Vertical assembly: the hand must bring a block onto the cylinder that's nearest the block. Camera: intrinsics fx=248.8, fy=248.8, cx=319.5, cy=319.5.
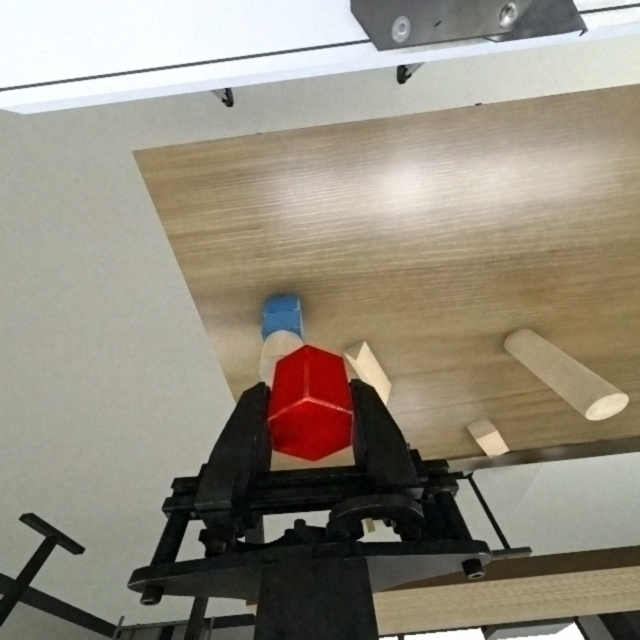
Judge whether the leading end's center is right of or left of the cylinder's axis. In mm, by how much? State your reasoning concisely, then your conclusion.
Leading end at (310, 374), cylinder at (280, 372)
Gap along the axis ≈ 13.8 mm
Pushed straight on, it lands at (310, 358)
Its miss has a component of 28.6 px right
Scale that way ≈ 1.57 px/mm
Offset = 28.6 / 1.57 = 18.2 mm
Answer: 18.2 mm right
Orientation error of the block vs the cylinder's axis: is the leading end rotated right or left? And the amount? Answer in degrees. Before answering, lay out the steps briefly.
Leading end at (310, 374)
30 mm back along its center line: (310, 415)
If it were straight, that would be at (311, 417)
The difference has a component of 0.7 px left
At about 2.09 px/mm, that's 0.7 / 2.09 = 0.3 mm
Its back end leans asin(0.3 / 30) = 1° that way, so its leading end points right
Answer: 1° right
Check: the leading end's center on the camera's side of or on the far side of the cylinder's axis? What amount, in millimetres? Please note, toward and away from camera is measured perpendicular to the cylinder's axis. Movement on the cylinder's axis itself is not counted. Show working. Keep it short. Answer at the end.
Leading end at (310, 374), cylinder at (280, 372)
Gap along the axis ≈ 13.8 mm
Pushed straight on, it lands at (310, 358)
Its miss has a component of 15.1 px towards the camera
Scale that way ≈ 1.21 px/mm
Offset = 15.1 / 1.21 = 12.5 mm
Answer: 12.5 mm to the camera's side
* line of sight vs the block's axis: 40°
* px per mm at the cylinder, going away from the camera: 1.2
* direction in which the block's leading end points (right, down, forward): [-0.04, -0.46, 0.89]
